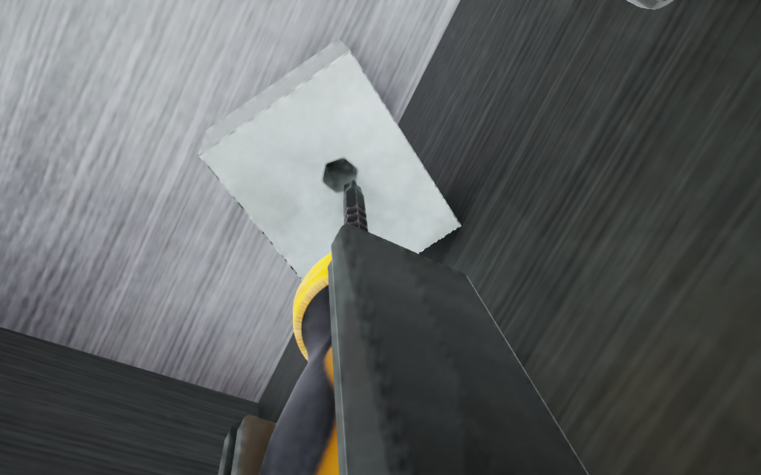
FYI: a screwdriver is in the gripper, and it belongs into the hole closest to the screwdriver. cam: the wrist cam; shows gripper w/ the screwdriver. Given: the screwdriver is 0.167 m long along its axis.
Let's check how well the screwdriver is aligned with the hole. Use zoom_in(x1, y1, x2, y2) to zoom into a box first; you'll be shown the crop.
zoom_in(300, 140, 400, 240)
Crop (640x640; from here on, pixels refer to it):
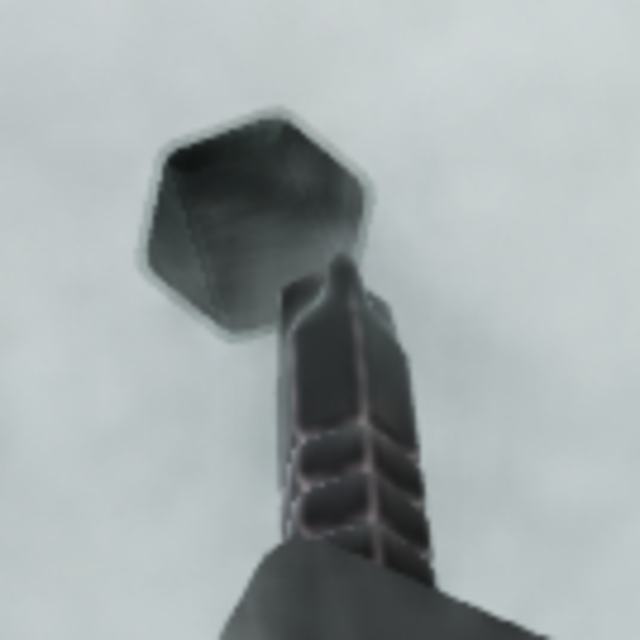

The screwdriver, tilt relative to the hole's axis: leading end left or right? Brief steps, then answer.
Leading end at [333, 273]
20 mm back along its center line: [347, 430]
If it were straight, that would be at [394, 424]
The difference has a component of 46.5 px left
At about 23.61 px/mm, that's 46.5 / 23.61 = 2.0 mm
Its rear end leans asin(2.0 / 20) = 6° that way, so its leading end points right
Final answer: right

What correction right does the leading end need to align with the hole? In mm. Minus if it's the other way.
-2.7

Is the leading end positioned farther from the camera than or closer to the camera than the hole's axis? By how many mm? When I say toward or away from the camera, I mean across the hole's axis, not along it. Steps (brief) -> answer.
Leading end at [333, 273], hole at [255, 226]
Gap along the axis ≈ 13.9 mm
Pushed straight in, it lands at [297, 185]
Its miss has a component of 23.2 px closer to the camera
Scale that way ≈ 18.98 px/mm
Offset = 23.2 / 18.98 = 1.2 mm
Final answer: closer, 1.2 mm
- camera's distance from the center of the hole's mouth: 19.8 cm
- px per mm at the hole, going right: 19.9
